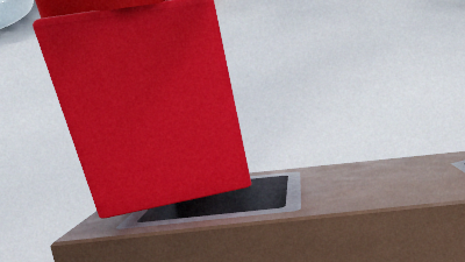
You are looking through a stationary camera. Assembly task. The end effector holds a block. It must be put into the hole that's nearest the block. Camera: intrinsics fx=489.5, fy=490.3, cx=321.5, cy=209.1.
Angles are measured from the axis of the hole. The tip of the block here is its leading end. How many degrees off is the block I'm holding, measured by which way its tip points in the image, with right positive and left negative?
4°
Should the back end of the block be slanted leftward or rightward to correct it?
It should be slanted rightward.
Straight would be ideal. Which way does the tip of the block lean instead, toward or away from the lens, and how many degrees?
Away from the lens, 6°
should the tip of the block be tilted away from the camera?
no
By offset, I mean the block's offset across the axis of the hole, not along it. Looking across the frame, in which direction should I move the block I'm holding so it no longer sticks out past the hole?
To the right.
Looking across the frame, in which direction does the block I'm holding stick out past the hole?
To the left.
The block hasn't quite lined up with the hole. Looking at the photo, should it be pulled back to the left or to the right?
It should be pulled back to the right.
